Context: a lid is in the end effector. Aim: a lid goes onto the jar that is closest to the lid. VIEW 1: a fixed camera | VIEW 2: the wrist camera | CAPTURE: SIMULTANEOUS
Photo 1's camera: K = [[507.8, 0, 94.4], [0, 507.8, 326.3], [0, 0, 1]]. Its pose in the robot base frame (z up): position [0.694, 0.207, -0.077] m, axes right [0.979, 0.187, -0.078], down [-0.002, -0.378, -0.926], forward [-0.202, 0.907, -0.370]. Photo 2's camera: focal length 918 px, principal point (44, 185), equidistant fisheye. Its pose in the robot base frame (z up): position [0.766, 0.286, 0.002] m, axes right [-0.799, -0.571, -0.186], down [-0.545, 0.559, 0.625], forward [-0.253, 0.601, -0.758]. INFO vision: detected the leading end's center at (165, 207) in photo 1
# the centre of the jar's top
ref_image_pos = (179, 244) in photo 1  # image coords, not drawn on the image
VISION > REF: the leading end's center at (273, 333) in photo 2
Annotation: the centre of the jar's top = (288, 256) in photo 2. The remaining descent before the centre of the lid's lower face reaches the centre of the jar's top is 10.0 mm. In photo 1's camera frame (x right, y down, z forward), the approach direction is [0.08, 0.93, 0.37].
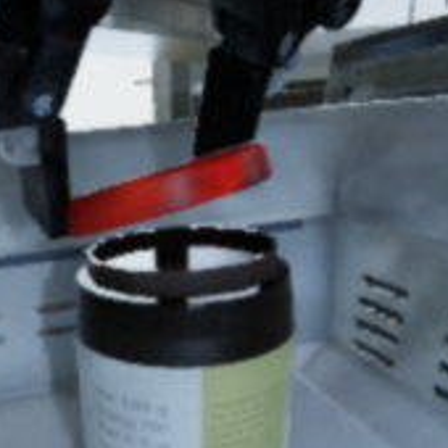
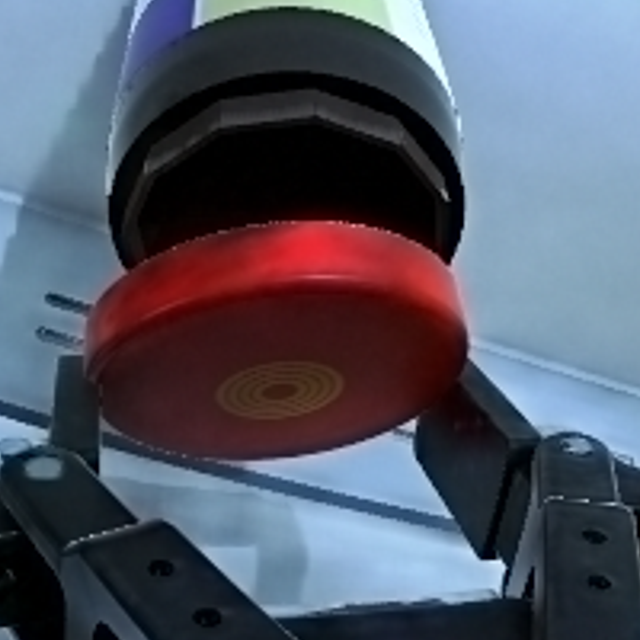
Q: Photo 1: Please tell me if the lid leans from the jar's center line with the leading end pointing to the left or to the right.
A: right
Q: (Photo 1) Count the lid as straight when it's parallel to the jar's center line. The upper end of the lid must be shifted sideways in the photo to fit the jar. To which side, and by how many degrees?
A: Right, 13°
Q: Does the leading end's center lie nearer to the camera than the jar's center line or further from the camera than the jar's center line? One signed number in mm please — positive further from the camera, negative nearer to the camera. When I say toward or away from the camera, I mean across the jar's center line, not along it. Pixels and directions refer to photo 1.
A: 8
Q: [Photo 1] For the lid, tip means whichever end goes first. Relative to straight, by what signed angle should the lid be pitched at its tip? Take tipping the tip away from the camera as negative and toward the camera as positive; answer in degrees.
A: -5°
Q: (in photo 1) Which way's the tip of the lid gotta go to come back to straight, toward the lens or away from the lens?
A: Away
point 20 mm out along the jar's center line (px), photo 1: (178, 175)
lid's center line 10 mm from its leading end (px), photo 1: (157, 175)
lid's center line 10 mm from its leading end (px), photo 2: (279, 386)
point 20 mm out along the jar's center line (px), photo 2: (288, 344)
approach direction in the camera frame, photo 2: [0.19, -0.62, 0.76]
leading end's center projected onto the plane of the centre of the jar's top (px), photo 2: (274, 291)
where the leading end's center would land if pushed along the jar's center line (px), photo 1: (166, 239)
